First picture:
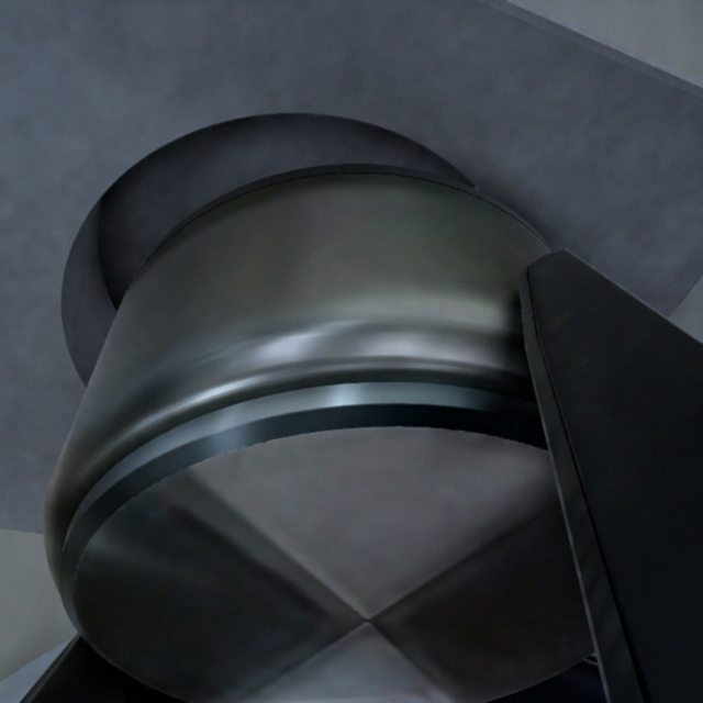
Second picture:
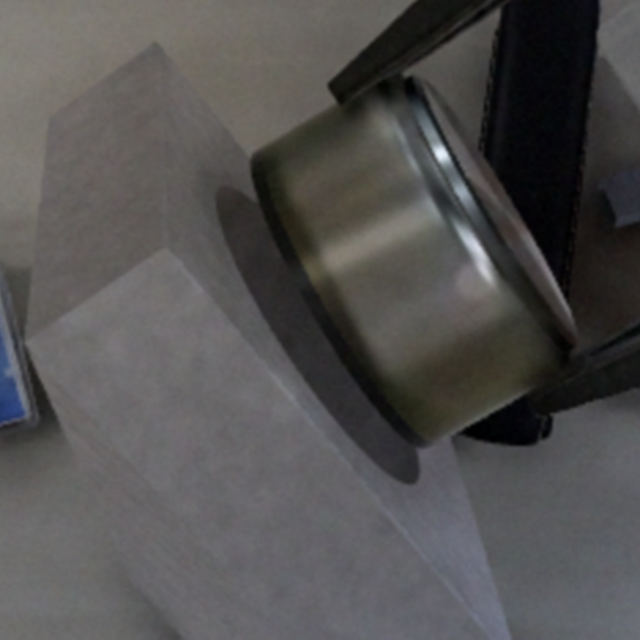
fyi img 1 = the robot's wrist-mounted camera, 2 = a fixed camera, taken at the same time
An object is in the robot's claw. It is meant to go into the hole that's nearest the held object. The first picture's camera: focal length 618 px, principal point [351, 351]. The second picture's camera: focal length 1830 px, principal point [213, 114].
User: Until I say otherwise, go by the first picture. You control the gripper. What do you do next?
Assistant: Swing the object's tail end 2° right and 3° to the near side, pivoting on its leading end. Move the object 0.0073 m left and 0.0034 m to the near side. Then push it straight in.
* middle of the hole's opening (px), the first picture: [300, 342]
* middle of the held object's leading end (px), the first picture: [350, 380]
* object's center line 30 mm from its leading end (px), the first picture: [362, 553]
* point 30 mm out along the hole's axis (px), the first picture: [306, 490]
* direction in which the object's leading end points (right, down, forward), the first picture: [-0.05, -0.65, 0.76]
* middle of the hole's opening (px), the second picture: [319, 331]
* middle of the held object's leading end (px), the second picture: [341, 297]
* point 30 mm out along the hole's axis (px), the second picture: [441, 250]
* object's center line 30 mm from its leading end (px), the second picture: [466, 225]
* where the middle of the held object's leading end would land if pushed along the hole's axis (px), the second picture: [316, 313]
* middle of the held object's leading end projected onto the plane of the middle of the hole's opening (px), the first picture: [347, 355]

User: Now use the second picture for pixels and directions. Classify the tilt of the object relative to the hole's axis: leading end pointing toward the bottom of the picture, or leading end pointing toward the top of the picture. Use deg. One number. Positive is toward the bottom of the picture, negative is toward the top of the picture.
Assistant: -4

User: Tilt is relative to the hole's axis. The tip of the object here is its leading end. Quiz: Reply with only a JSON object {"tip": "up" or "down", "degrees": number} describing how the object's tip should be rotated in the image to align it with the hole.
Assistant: {"tip": "down", "degrees": 4}
